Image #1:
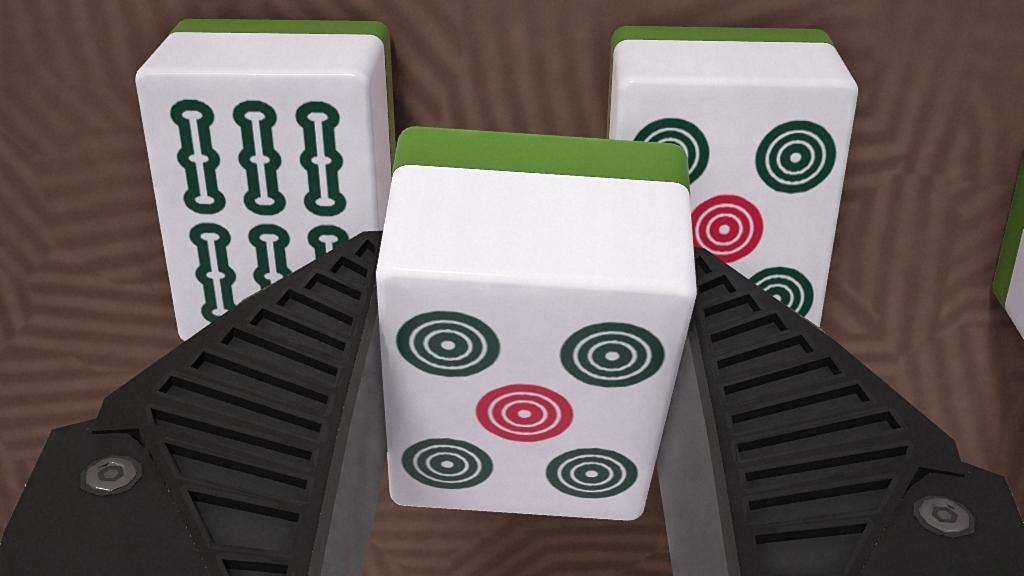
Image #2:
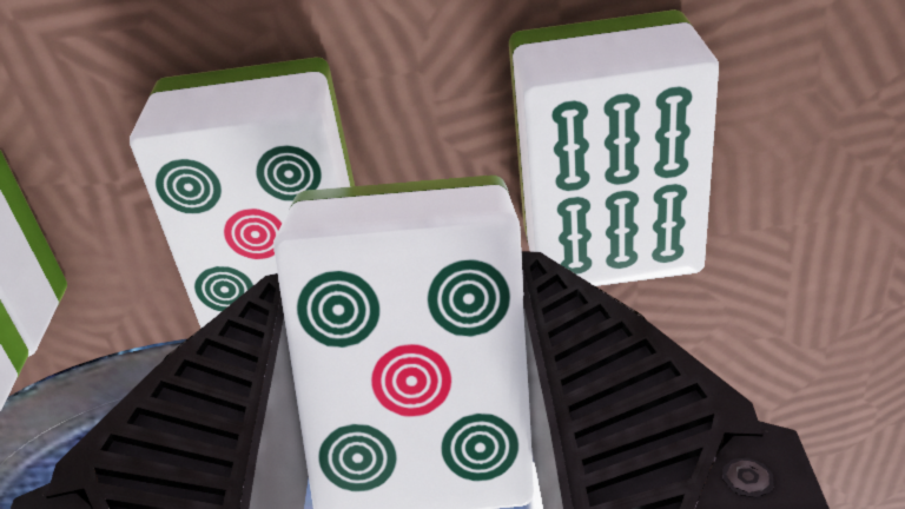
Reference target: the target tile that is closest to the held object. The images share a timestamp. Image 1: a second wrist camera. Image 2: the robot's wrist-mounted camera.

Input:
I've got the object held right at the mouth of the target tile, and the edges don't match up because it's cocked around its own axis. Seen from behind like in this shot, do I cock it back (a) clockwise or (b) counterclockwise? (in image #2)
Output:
b
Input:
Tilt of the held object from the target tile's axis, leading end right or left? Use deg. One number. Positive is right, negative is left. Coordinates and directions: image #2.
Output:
4
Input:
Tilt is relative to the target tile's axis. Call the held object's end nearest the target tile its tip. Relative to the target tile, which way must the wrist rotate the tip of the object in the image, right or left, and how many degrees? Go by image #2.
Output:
Left, 4 degrees
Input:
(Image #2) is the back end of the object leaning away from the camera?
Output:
no
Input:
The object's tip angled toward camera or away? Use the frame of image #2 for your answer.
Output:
away
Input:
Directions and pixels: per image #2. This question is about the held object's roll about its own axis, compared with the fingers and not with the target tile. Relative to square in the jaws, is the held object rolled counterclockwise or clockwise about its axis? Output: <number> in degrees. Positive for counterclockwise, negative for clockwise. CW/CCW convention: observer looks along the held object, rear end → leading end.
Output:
-1
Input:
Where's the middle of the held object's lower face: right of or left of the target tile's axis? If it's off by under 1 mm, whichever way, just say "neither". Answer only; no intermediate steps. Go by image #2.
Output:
Right
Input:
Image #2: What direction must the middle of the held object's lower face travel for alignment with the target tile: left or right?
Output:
Left
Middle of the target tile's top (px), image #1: (724, 229)
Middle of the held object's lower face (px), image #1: (532, 266)
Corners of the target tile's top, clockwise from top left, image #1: (618, 76), (863, 81), (816, 362), (603, 357)
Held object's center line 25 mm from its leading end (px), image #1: (525, 413)
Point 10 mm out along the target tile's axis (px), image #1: (731, 260)
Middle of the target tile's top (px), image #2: (255, 234)
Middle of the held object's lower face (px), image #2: (412, 315)
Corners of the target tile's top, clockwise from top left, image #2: (123, 136), (319, 110), (367, 318), (202, 339)
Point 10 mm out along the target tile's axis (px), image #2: (249, 265)
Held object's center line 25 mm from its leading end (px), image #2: (411, 380)
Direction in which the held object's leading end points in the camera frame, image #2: [-0.04, -0.33, 0.94]
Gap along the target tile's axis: 23 mm
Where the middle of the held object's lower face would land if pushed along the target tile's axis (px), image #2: (409, 239)
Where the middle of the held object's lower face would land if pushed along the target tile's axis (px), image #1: (535, 192)
